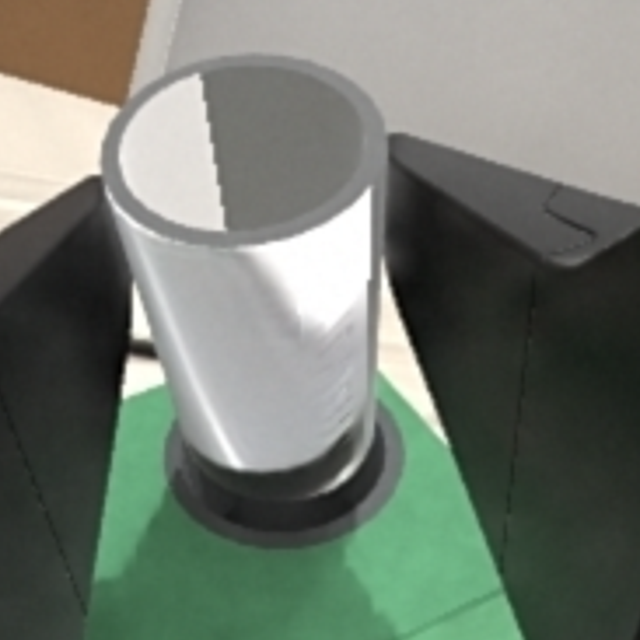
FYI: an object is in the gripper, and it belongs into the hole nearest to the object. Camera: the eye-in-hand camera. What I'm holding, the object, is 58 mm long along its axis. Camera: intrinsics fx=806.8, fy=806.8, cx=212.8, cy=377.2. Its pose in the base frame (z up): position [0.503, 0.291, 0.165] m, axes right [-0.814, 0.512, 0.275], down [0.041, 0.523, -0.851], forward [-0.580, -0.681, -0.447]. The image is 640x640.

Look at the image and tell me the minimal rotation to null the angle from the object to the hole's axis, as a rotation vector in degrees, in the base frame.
[9, -6, -5]
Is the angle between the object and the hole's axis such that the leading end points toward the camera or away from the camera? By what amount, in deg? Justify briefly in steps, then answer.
Leading end at (275, 415)
50 mm back along its center line: (245, 192)
If it were straight, that would be at (240, 148)
The difference has a component of 37.1 px toward the camera
At about 3.82 px/mm, that's 37.1 / 3.82 = 9.7 mm
Its tail end leans asin(9.7 / 50) = 11° that way, so its leading end points away from the camera
Final answer: away, 11°
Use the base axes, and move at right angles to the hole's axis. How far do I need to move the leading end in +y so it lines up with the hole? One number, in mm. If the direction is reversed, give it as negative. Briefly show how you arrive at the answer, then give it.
Move right ≈ 0.1 mm, along [-0.77, 0.49, 0.42]
Move away from the camera ≈ 3.0 mm, along [-0.43, -0.87, 0.23]
y: 0.1 × 0.49 + 3.0 × -0.87 = -2.6 mm
Final answer: -2.6
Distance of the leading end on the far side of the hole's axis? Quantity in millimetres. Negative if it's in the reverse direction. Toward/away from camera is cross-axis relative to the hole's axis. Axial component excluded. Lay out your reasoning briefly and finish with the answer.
Leading end at (275, 415), hole at (279, 446)
Gap along the axis ≈ 11.4 mm
Pushed straight in, it lands at (281, 458)
Its miss has a component of 12.4 px toward the camera
Scale that way ≈ 4.07 px/mm
Offset = 12.4 / 4.07 = 3.0 mm
Final answer: -3.0
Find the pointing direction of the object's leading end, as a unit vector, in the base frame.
[-0.55, -0.17, -0.82]
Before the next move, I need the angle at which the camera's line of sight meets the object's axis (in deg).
34°
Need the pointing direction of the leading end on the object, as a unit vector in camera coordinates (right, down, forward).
[0.14, 0.59, 0.80]
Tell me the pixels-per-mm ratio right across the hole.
5.4
